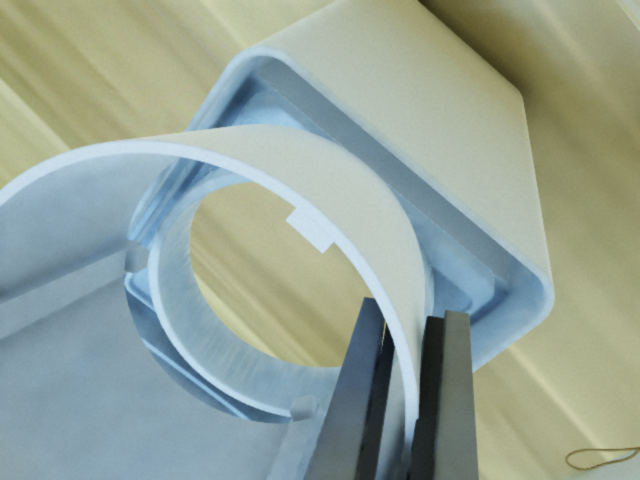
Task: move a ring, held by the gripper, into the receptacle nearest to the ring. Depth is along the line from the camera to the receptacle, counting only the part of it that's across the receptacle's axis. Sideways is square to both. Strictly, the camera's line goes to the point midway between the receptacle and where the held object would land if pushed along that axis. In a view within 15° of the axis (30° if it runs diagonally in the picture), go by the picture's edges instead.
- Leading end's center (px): x=263, y=285
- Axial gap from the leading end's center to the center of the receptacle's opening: 13.3 mm
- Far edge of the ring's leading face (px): x=194, y=404

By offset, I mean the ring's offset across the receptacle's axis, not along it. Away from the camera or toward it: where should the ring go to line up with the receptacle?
Away from it

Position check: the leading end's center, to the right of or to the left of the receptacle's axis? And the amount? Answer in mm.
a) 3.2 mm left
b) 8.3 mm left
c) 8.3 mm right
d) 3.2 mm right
b

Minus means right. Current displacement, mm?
8.3 mm
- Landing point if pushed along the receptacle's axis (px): x=279, y=261
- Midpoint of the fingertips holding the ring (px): x=408, y=352
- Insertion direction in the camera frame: [0.24, -0.45, 0.86]
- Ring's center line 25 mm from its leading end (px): x=232, y=319
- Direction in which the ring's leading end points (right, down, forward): [0.18, -0.22, 0.96]

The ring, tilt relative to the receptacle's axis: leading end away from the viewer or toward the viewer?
Away

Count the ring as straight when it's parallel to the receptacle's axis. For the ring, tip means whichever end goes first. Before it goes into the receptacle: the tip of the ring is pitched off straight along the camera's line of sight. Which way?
Away from the lens
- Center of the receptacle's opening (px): x=287, y=305
